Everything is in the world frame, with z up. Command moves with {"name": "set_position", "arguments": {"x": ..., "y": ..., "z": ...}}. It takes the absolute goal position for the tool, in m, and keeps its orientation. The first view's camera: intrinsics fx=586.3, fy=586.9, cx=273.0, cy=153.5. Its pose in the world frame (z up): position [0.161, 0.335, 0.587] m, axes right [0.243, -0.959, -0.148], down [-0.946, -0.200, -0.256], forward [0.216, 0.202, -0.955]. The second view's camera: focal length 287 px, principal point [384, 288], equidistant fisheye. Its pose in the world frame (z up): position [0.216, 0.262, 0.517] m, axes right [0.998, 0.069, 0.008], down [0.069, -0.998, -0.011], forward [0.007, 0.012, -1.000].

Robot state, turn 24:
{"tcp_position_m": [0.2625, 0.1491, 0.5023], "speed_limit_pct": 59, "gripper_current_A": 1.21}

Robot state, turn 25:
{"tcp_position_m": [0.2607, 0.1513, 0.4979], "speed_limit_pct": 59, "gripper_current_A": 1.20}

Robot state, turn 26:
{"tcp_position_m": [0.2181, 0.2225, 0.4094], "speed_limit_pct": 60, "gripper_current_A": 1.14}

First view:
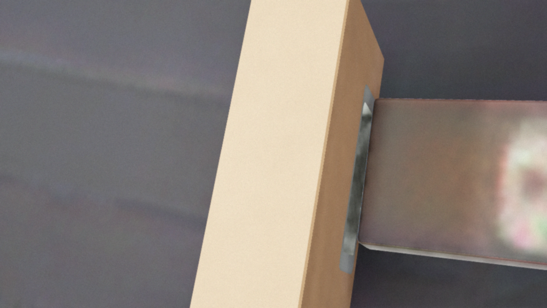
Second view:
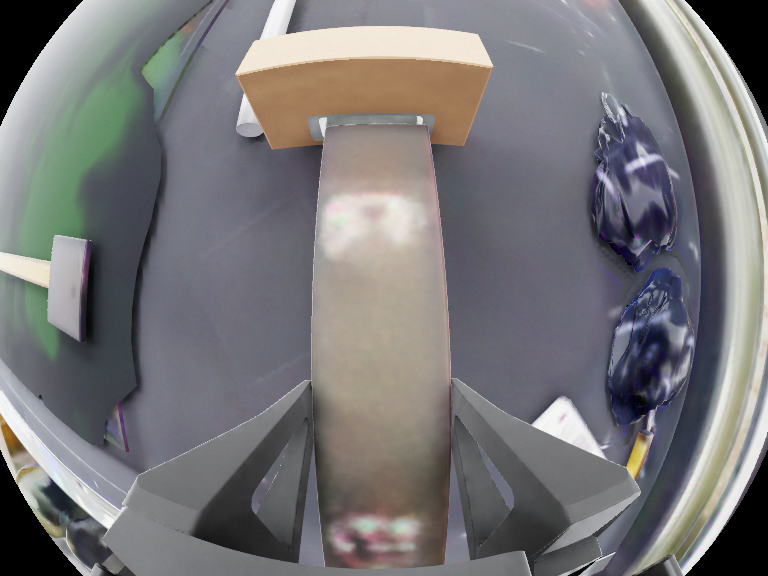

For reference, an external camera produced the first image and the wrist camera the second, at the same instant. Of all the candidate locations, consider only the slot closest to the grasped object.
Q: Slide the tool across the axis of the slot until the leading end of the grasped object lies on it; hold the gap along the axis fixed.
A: {"name": "set_position", "arguments": {"x": 0.2150, "y": 0.2227, "z": 0.4113}}
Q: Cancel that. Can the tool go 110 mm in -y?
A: {"name": "set_position", "arguments": {"x": 0.2181, "y": 0.1125, "z": 0.4094}}
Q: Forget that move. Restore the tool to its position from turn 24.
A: {"name": "set_position", "arguments": {"x": 0.2625, "y": 0.1491, "z": 0.5023}}
